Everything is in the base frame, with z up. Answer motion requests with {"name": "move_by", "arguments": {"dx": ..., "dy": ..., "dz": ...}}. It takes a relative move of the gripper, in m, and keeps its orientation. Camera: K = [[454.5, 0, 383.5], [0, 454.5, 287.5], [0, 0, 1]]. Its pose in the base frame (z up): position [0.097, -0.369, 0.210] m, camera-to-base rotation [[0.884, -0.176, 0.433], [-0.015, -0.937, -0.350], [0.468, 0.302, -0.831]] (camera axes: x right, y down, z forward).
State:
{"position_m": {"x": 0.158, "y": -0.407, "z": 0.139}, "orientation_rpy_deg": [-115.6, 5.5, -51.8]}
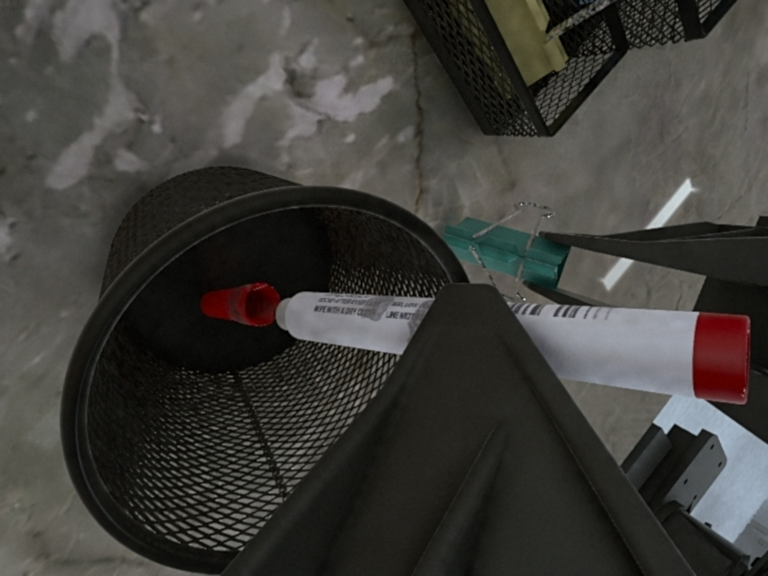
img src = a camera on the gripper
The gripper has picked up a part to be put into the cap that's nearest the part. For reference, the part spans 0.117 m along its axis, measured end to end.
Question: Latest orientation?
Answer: [-115.6, 5.5, -51.8]

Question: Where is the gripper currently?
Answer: {"x": 0.158, "y": -0.407, "z": 0.139}

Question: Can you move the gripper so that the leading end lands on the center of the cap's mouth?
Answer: {"name": "move_by", "arguments": {"dx": -0.002, "dy": 0.001, "dz": -0.007}}
